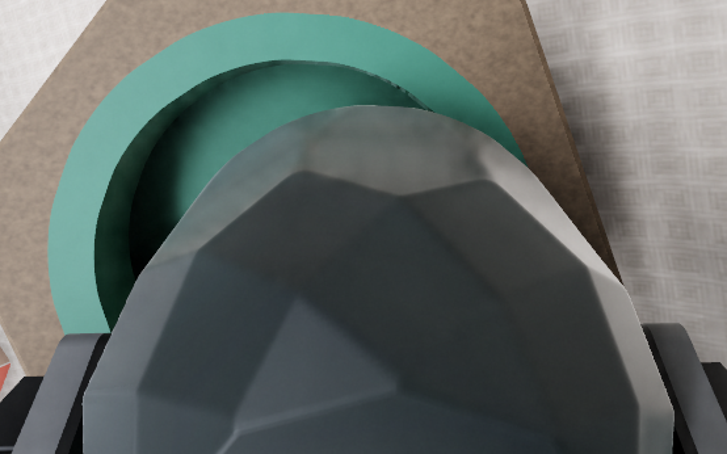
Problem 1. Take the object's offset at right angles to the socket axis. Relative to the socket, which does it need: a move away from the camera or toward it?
toward
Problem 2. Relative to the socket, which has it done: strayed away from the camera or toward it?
away
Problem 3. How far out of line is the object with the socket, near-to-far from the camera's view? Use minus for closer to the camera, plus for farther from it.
+3 mm
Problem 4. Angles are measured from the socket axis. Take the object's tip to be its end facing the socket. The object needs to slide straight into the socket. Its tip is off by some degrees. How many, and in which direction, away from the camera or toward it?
7 degrees, toward the camera.
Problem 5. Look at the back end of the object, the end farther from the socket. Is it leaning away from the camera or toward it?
Away
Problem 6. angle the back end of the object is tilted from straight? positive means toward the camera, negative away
-7°
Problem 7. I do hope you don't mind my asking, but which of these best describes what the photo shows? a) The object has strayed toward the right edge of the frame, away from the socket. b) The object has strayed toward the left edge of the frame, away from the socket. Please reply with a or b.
a
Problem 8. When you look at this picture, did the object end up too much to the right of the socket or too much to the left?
right
